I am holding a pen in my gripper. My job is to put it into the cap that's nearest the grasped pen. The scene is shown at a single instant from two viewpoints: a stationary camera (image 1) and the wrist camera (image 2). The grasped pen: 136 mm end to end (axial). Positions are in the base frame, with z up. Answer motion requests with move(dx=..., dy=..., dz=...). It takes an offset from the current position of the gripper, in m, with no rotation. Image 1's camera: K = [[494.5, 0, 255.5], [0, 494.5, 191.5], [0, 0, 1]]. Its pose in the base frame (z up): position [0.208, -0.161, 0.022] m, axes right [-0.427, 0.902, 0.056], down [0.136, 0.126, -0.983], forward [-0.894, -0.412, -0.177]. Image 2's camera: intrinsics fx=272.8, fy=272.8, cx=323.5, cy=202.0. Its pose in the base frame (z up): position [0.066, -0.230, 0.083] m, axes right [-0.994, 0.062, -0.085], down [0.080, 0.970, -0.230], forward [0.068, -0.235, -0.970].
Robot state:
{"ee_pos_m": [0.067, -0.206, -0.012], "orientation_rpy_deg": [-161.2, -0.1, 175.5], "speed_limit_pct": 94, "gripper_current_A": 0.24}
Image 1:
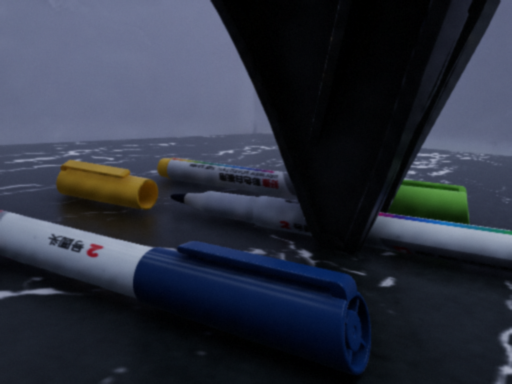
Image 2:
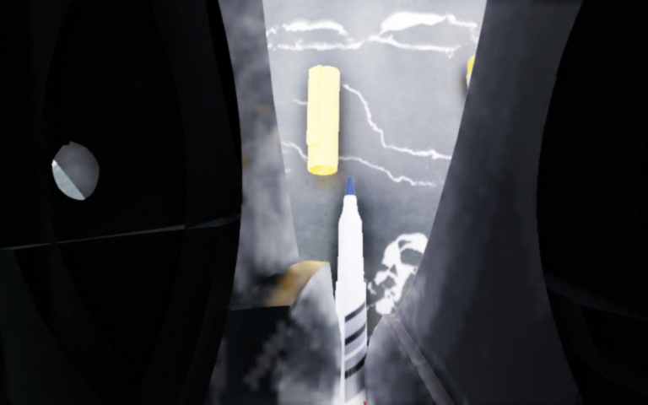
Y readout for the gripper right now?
-0.206
